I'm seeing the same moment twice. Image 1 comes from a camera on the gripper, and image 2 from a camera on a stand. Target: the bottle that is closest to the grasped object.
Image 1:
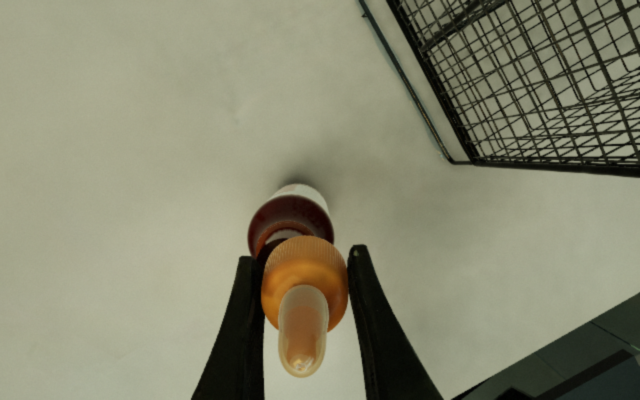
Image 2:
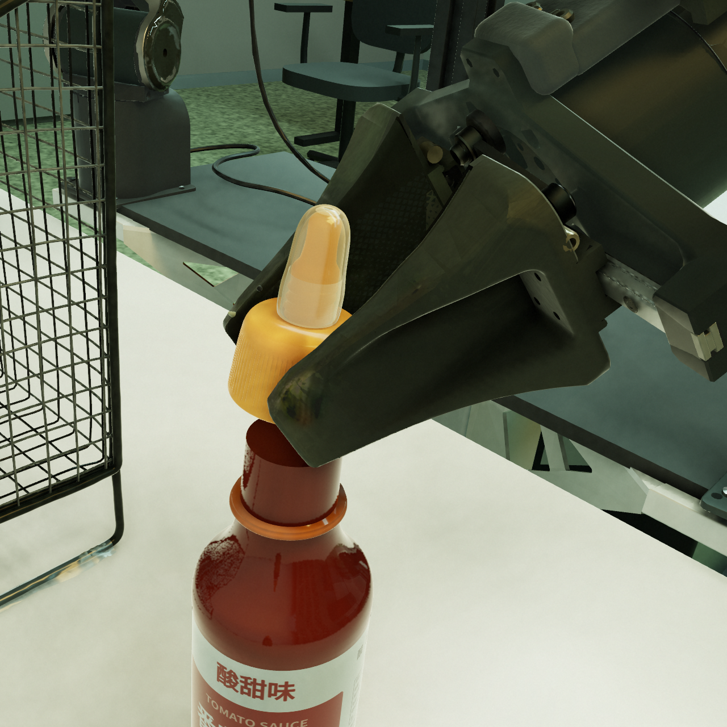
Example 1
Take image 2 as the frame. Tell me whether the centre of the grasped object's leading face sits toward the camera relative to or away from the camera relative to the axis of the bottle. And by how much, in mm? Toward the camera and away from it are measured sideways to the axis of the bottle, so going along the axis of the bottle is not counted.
8.9 mm away
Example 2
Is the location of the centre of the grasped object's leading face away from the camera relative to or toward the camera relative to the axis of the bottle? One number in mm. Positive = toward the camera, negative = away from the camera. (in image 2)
-8.9
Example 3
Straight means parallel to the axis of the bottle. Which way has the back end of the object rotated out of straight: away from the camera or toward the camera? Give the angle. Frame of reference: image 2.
Away from the camera, 2°
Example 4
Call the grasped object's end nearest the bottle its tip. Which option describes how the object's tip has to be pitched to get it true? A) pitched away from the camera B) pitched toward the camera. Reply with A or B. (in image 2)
A
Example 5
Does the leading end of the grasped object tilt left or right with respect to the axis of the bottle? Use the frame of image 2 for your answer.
left
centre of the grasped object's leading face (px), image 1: (305, 273)
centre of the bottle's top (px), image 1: (284, 266)
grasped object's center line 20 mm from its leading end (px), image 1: (304, 300)
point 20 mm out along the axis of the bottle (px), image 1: (279, 285)
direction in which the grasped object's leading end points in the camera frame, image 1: [-0.02, -0.23, 0.97]
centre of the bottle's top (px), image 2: (295, 437)
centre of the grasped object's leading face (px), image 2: (291, 394)
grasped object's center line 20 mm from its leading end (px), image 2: (305, 324)
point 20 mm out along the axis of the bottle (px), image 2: (300, 367)
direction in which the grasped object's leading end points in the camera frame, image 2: [-0.21, 0.87, 0.44]
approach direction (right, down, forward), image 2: [-0.10, 0.87, 0.48]
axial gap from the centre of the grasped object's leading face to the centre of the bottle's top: 6.9 mm
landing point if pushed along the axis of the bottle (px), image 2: (289, 417)
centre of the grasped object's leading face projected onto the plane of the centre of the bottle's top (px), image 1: (306, 267)
